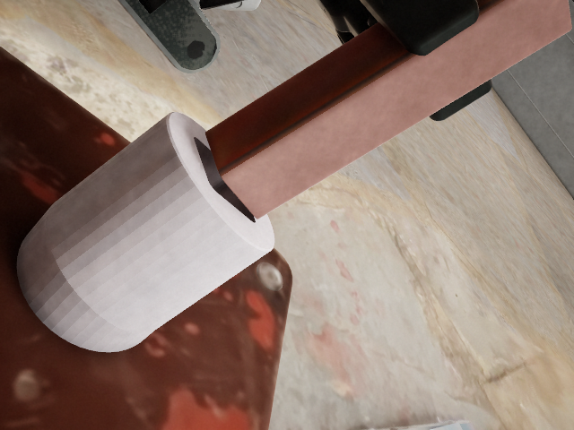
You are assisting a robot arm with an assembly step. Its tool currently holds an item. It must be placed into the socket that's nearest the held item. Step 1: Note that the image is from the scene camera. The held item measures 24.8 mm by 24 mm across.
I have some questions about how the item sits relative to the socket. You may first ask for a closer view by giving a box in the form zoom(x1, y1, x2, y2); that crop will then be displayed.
zoom(140, 0, 470, 330)
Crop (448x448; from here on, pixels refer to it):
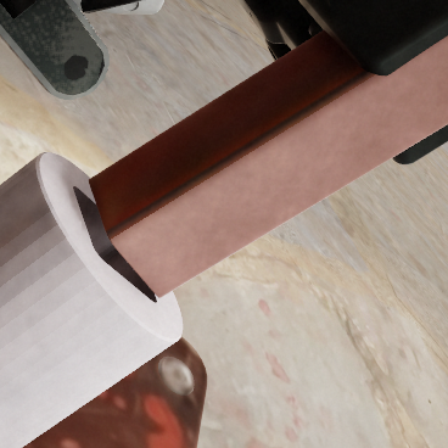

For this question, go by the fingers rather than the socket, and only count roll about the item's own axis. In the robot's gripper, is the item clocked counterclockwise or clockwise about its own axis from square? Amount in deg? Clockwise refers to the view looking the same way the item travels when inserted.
8° clockwise

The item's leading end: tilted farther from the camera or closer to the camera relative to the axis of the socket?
Closer

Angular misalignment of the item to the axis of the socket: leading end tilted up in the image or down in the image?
Up

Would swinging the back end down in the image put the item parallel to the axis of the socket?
No

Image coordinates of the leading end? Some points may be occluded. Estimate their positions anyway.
(124,238)

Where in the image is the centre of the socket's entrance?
(115,244)

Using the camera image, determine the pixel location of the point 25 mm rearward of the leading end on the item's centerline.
(216,181)

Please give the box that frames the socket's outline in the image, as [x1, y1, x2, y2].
[70, 181, 159, 307]

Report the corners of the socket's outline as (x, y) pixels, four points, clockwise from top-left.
(70,181), (131,236), (159,307), (95,254)

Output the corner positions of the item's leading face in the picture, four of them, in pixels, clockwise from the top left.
(85,174), (137,237), (162,303), (107,240)

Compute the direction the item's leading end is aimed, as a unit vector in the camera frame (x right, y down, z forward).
[-0.85, 0.51, 0.13]

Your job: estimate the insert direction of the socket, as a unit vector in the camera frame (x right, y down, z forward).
[-0.80, 0.56, 0.21]

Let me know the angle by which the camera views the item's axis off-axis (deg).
80

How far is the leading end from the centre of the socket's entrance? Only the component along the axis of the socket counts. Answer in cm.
0.2 cm

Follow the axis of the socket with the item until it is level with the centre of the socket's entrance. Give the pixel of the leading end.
(115,245)

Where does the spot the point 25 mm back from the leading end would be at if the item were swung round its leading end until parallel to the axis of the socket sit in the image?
(211,175)
